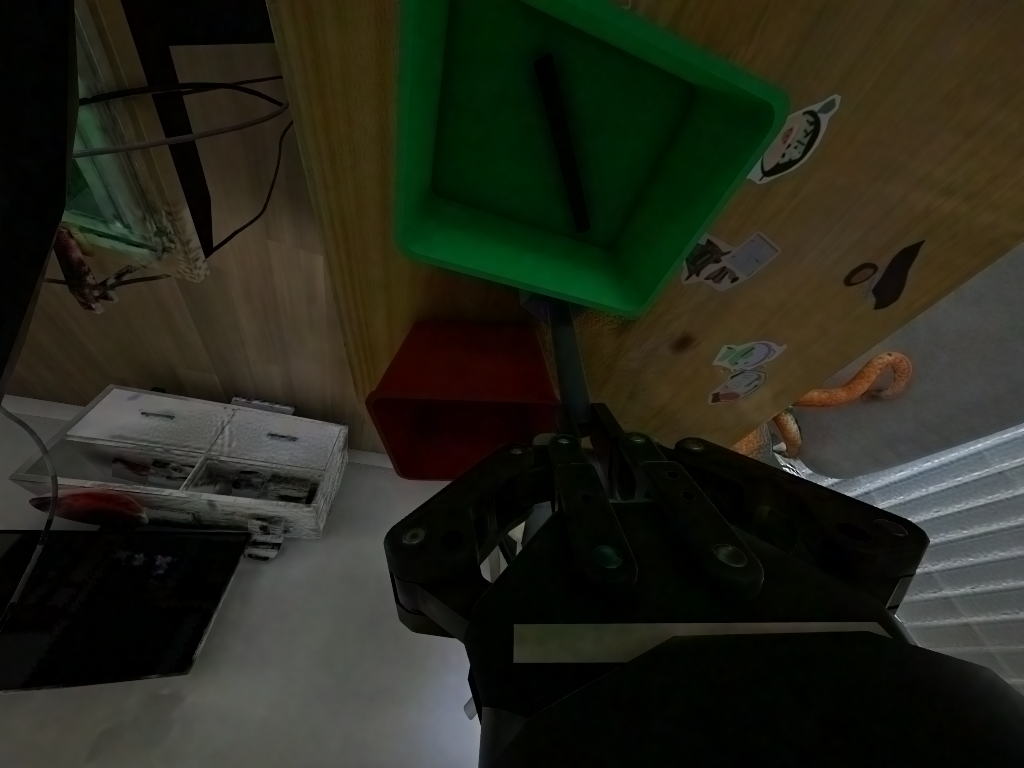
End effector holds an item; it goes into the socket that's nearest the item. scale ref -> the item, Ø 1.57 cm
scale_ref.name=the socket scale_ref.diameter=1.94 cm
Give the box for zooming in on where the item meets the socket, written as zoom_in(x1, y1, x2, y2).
zoom_in(490, 260, 610, 380)
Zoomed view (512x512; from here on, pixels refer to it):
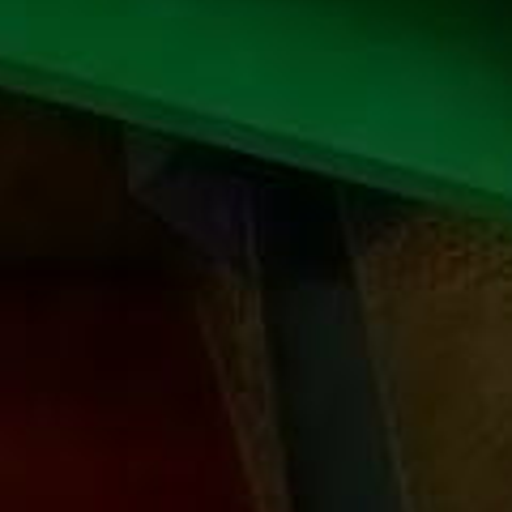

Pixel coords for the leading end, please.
(289, 188)

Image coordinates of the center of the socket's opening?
(275, 202)

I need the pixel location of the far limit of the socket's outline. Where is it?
(284, 248)

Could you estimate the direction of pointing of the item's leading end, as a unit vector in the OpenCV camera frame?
[-0.02, -0.77, 0.64]

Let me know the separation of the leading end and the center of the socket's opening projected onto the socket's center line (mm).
2.6

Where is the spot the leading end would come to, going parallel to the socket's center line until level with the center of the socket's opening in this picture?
(287, 178)

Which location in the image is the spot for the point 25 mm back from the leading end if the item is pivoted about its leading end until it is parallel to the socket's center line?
(308, 282)

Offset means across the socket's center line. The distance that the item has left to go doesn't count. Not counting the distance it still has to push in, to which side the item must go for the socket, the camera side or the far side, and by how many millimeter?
To the far side, 4.2 mm.

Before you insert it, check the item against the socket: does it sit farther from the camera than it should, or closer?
Closer

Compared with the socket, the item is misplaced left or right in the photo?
Right

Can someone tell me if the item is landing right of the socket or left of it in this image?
It's landing right of it.
